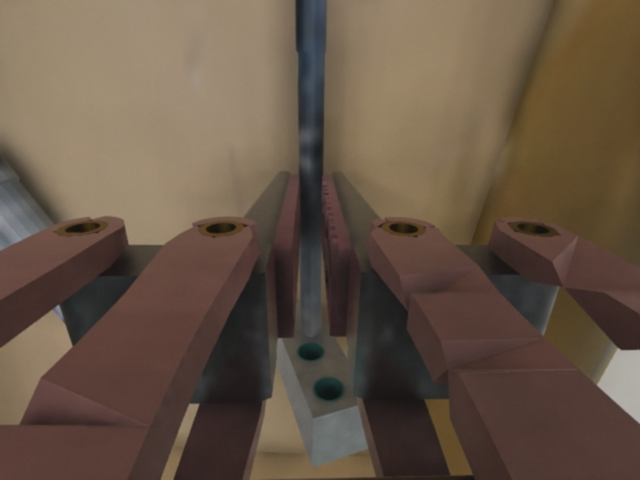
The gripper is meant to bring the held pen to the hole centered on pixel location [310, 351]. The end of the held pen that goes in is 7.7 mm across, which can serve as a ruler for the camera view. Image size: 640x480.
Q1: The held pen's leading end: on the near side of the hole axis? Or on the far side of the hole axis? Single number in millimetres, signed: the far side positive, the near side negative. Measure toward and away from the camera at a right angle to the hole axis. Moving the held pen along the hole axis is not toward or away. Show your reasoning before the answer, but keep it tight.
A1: Leading end at (310, 331), hole at (310, 351)
Gap along the axis ≈ 0.5 mm
Pushed straight in, it lands at (310, 332)
Its miss has a component of 19.1 px to the far side
Scale that way ≈ 1.8 px/mm
Offset = 19.1 / 1.8 = 10.6 mm
Final answer: +10.6
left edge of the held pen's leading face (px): (300, 331)
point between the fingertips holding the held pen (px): (310, 205)
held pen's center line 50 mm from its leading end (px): (310, 205)
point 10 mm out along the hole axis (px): (311, 328)
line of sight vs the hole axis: 49°
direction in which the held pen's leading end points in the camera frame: [-0.01, 0.92, 0.38]
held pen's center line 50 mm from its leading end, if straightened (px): (312, 205)
